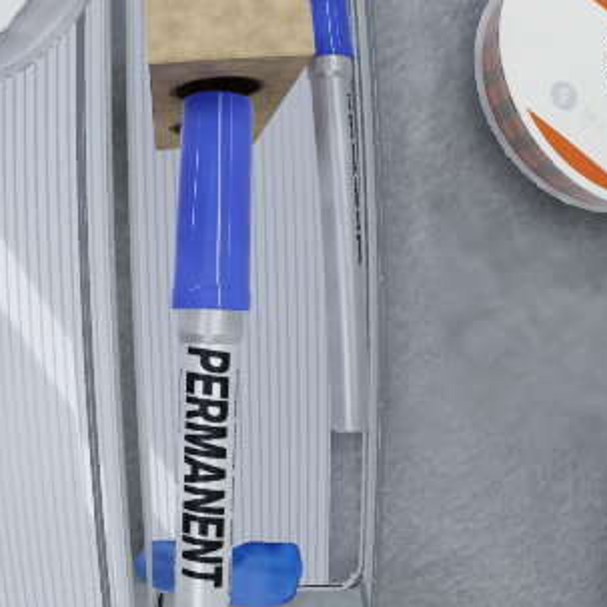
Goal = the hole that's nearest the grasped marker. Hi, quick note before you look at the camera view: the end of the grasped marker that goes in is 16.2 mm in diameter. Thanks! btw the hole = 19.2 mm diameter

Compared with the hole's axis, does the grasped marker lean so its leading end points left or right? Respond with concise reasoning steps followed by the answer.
Leading end at [217, 102]
50 mm back along its center line: [210, 324]
If it were straight, that would be at [237, 323]
The difference has a component of 26.7 px left
At about 4.59 px/mm, that's 26.7 / 4.59 = 5.8 mm
Its rear end leans asin(5.8 / 50) = 7° that way, so its leading end points right
Answer: Right

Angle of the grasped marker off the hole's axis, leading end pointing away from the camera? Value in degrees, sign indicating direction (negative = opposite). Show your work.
If it were straight, the grasped marker would be seen about 76° from end-on
It's seen about 70° from end-on
Its rear end leans 76 - 70 = 6° toward the camera, so its leading end points away from the camera
Answer: +6
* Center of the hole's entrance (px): [217, 89]
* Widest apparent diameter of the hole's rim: 86 px
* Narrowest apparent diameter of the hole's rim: 22 px
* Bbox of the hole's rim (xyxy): [174, 77, 260, 100]
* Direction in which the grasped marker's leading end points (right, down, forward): [0.03, -1.00, -0.05]
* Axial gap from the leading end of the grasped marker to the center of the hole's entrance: 3.0 mm
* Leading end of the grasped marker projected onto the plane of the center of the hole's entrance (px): [216, 89]
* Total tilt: 9°
